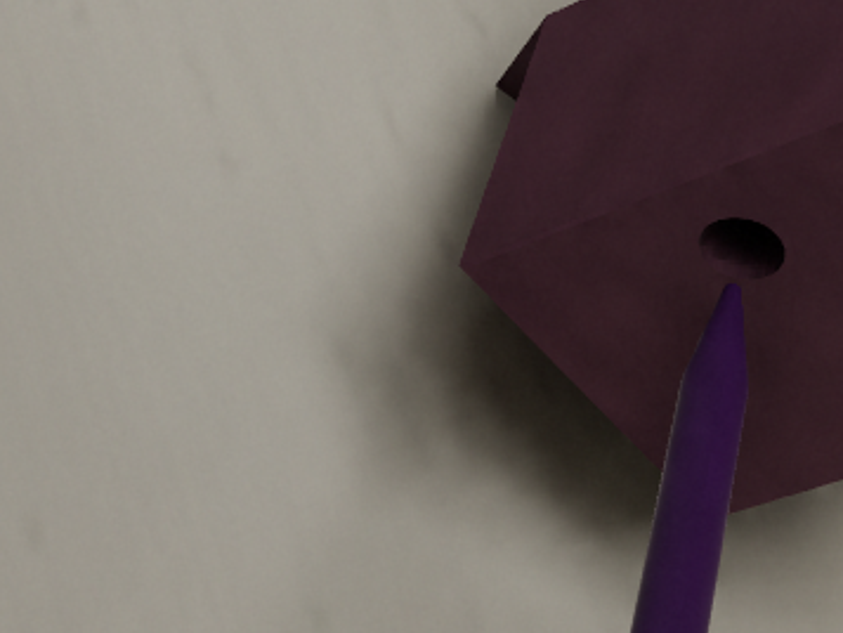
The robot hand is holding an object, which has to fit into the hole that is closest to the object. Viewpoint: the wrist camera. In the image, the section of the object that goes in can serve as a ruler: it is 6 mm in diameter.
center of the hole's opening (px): (741, 249)
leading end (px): (732, 288)
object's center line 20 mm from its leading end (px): (703, 444)
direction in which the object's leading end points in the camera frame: [0.12, -0.55, 0.83]
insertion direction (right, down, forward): [0.16, -0.63, 0.76]
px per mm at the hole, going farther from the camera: 7.3
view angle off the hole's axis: 47.4°
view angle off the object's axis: 42.1°
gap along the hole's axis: 4.4 mm
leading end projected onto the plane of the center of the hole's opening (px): (740, 253)
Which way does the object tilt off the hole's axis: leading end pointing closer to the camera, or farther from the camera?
farther
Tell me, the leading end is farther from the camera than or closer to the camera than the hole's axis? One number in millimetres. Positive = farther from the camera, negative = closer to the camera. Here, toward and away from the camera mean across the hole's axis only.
0.7
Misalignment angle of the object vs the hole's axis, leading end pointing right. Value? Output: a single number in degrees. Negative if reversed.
-1.5
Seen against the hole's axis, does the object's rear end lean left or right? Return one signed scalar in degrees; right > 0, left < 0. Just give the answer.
1.5
